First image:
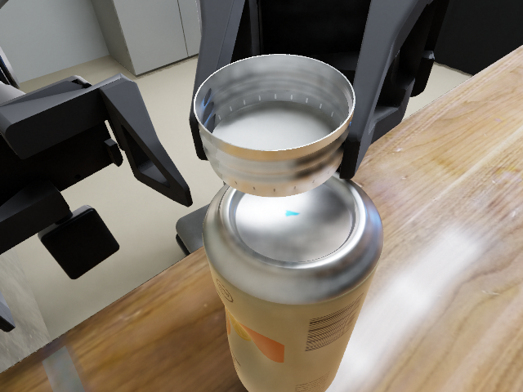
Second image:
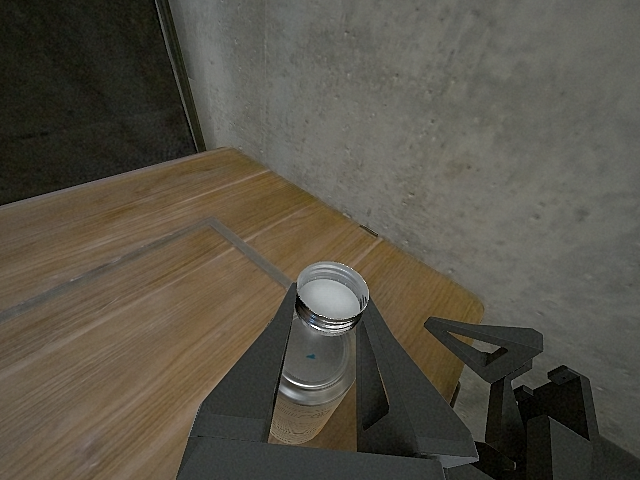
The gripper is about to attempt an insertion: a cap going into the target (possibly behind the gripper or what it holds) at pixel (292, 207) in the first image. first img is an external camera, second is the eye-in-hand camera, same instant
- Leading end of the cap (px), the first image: (275, 147)
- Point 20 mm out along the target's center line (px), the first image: (294, 164)
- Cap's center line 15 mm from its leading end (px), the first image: (273, 102)
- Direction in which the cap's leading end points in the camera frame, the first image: [0.06, 0.63, 0.77]
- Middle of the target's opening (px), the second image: (311, 342)
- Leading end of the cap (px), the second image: (327, 306)
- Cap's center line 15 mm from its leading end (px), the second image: (332, 289)
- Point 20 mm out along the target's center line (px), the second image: (315, 327)
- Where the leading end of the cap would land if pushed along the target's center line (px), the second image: (319, 332)
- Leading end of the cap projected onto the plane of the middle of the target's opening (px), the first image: (275, 220)

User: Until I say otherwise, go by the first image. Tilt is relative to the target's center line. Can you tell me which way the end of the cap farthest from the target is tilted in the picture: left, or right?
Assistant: Left

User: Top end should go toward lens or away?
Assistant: away

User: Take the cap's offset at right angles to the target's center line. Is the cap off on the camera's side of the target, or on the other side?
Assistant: the camera's side

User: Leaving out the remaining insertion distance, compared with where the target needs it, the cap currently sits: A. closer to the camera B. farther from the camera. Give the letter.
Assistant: A

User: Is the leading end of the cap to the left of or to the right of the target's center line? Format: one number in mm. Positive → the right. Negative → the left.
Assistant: -5.7

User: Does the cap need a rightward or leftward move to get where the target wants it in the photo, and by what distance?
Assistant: Rightward, 5.7 mm
